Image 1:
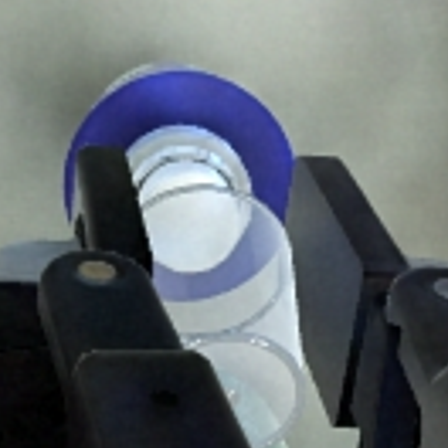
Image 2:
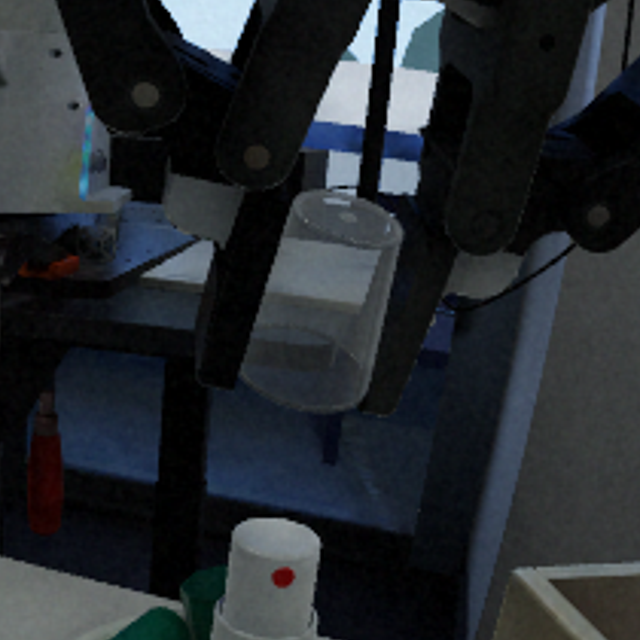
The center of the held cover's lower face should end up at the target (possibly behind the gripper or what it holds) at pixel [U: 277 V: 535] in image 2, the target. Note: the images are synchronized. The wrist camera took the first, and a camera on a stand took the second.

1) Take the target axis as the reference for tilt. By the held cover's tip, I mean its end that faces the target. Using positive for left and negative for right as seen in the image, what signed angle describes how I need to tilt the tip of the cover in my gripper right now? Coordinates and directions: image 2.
-9°

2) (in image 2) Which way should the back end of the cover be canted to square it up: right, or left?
It should be canted left.

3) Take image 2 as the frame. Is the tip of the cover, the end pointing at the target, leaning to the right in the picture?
No

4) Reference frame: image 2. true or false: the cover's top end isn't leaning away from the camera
true

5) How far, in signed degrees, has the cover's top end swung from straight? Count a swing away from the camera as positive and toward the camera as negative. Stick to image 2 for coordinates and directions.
-19°

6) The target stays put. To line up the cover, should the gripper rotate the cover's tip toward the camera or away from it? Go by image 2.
Rotate the tip 19° toward the camera.
